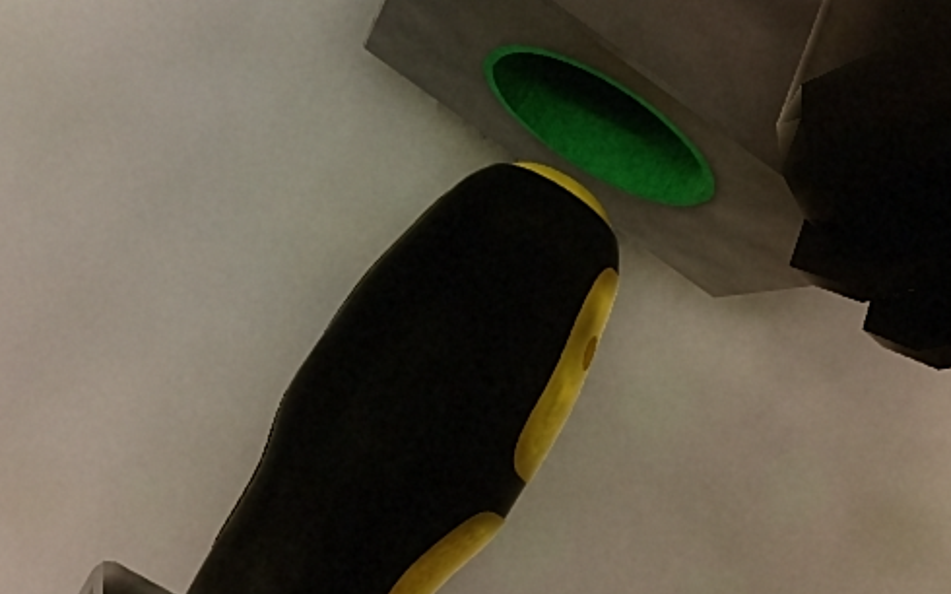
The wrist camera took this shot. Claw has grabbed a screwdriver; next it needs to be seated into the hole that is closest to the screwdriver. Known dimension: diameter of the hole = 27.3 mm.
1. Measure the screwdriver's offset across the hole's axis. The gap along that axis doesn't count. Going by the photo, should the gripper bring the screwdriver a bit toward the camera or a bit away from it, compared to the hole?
A bit away from the camera, 2.5 mm.
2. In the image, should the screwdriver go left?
Yes
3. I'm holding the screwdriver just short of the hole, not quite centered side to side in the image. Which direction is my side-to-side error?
Rightward.
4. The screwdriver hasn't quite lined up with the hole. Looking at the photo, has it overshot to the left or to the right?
It has overshot to the right.
